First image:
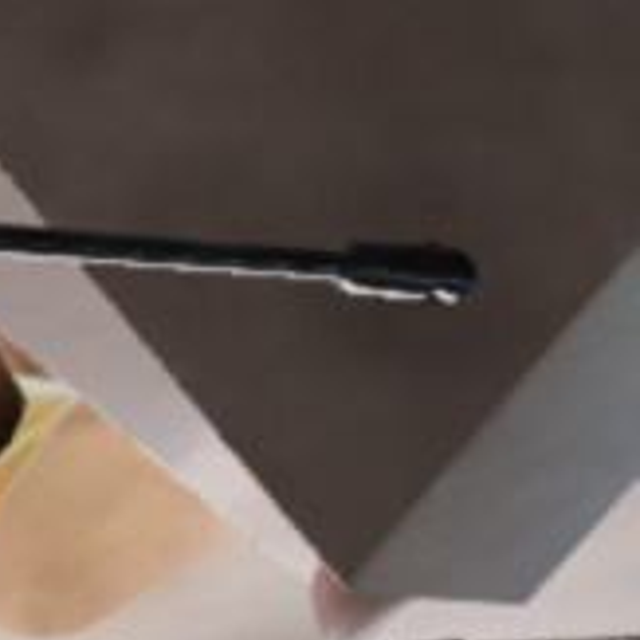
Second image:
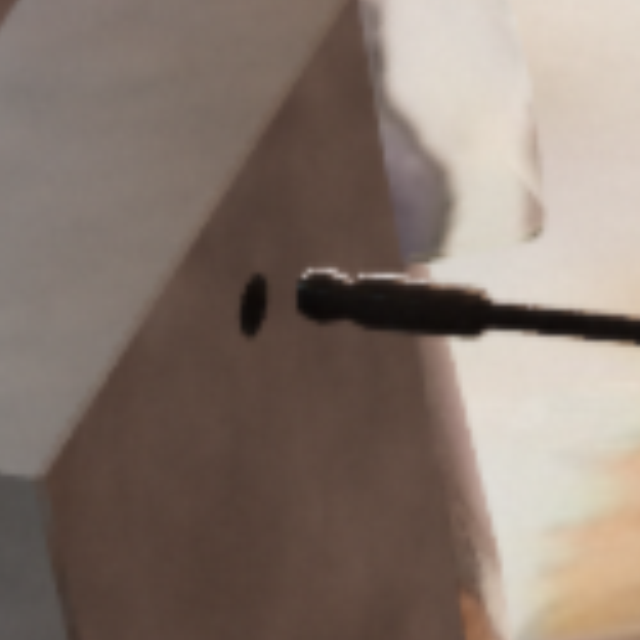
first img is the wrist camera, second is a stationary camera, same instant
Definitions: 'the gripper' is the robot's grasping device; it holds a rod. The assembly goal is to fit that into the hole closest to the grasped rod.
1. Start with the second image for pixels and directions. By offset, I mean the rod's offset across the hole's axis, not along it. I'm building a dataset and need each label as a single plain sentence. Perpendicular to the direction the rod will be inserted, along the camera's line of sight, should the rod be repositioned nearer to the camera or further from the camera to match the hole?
It should be repositioned further from the camera.
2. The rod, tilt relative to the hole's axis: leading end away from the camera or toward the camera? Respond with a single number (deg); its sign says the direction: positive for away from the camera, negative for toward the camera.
0
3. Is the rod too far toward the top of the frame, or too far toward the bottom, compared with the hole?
Too far toward the top
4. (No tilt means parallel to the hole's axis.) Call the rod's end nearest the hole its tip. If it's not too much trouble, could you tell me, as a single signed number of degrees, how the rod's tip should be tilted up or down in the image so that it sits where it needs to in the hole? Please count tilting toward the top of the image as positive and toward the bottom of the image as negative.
+3°
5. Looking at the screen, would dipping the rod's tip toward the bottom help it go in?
No
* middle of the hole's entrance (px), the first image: [429, 272]
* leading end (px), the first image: [462, 274]
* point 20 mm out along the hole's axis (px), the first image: [260, 242]
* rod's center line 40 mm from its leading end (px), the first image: [90, 245]
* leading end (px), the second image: [299, 294]
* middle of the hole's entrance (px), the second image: [253, 306]
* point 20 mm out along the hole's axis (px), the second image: [514, 352]
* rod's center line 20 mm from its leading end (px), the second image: [568, 323]
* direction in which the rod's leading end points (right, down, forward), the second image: [-0.93, -0.09, 0.36]
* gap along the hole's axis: 6.2 mm
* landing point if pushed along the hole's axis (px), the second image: [218, 279]
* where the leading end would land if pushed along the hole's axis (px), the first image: [513, 283]
